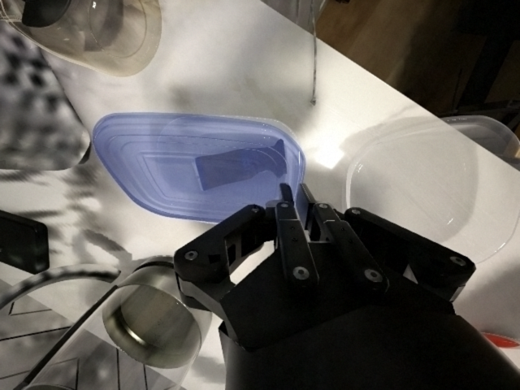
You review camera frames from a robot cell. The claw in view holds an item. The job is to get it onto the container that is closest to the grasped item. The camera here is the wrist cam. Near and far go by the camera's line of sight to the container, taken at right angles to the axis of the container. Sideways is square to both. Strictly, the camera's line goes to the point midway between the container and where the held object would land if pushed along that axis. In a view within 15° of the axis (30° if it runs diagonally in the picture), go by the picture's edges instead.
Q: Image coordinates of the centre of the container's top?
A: [225, 174]
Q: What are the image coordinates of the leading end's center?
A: [205, 180]
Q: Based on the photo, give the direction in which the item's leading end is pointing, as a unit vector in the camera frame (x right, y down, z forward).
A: [0.08, -0.78, 0.63]
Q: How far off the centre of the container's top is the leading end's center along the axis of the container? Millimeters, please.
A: Unclear at this size: roughly 21 to 44 mm. A closer look would help.
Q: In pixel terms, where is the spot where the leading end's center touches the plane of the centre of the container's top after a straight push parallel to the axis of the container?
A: [221, 172]
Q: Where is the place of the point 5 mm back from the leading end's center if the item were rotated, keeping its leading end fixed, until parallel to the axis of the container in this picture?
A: [203, 181]
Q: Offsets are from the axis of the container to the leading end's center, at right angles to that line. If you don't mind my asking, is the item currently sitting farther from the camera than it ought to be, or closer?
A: farther
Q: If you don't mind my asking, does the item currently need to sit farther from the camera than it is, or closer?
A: closer
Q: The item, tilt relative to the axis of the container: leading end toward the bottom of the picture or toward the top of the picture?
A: up
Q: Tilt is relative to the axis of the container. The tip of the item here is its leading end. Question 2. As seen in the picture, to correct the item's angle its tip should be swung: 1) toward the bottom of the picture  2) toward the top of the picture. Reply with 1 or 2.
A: 1
